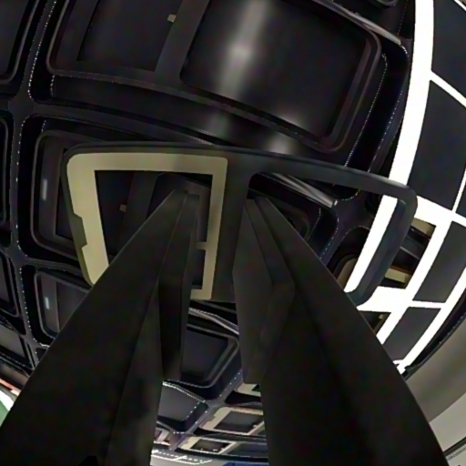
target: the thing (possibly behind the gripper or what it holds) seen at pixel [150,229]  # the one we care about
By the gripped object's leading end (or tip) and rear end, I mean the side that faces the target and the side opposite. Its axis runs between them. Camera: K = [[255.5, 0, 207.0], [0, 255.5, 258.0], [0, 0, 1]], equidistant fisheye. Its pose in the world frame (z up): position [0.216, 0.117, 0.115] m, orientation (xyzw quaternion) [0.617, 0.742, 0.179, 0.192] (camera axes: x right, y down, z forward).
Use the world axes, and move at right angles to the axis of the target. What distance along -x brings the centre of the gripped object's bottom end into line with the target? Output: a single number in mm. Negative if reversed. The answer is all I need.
-9.7
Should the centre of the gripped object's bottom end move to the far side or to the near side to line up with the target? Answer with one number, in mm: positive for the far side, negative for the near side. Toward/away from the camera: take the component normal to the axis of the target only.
12.6
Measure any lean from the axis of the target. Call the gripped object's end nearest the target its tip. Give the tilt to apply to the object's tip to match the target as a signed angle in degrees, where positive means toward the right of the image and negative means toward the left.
+4°
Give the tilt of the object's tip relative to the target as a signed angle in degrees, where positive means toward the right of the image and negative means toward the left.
-4°
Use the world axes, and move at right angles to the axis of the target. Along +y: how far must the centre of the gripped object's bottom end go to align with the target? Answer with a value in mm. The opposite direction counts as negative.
-30.6
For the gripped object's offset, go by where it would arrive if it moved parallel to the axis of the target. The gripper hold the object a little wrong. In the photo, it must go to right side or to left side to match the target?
Left side
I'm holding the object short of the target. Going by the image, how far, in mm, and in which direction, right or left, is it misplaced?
29.5 mm, right
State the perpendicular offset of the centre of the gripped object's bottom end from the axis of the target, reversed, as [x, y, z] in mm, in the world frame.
[9.7, -30.6, 0.0]
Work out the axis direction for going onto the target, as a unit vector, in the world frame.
[0.00, 0.00, -1.00]
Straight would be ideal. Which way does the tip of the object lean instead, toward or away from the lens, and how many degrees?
Toward the lens, 6°
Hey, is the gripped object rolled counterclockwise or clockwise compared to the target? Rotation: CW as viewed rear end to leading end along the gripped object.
Counterclockwise
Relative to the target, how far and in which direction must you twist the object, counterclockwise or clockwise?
Twist it 15° clockwise.
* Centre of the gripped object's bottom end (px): (246,232)
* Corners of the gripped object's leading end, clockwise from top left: (64,143), (415,187), (360,299), (91,279)
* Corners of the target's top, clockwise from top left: (36,126), (319,219), (258,321), (29,242)
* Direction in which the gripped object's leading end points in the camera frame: [0.03, -0.61, 0.79]
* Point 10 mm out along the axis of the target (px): (142,242)
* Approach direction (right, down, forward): [0.06, -0.50, 0.86]
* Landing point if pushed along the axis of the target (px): (244,219)
